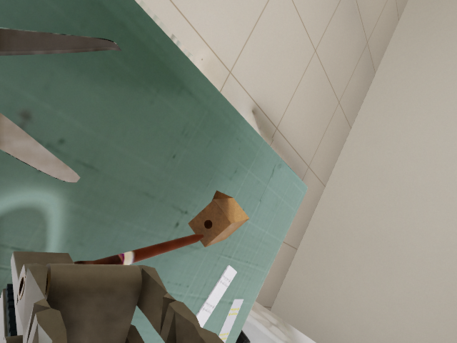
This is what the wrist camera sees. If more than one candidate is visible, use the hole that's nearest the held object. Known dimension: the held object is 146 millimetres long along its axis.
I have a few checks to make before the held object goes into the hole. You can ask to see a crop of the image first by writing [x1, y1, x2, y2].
[160, 170, 260, 270]
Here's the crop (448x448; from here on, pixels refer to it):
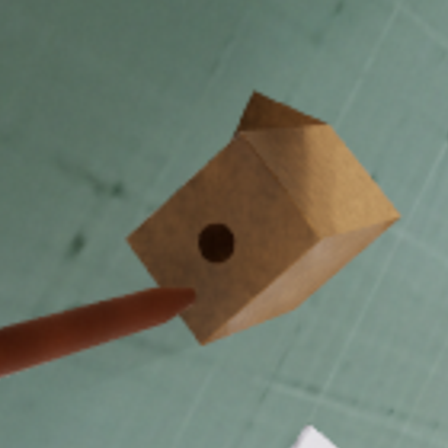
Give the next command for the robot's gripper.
Move the held object 8.1 mm up in the image and 3.0 mm closer to the camera. Then push it straight in.
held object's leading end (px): (187, 296)
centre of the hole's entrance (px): (216, 243)
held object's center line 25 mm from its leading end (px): (121, 317)
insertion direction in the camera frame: [0.37, 0.05, 0.93]
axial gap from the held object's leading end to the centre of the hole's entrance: 10.8 mm
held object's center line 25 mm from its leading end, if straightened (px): (120, 317)
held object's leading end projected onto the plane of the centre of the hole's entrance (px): (213, 288)
